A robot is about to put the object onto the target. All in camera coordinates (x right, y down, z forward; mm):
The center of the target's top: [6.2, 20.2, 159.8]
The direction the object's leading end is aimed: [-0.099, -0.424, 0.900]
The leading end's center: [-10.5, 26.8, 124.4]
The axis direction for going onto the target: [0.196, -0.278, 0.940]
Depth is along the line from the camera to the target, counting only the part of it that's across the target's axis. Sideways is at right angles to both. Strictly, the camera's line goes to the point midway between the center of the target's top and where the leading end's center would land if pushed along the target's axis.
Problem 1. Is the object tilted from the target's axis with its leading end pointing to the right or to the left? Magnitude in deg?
19° left
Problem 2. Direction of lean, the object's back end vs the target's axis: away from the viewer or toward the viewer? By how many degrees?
1° away
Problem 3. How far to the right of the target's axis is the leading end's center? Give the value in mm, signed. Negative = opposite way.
-10.1
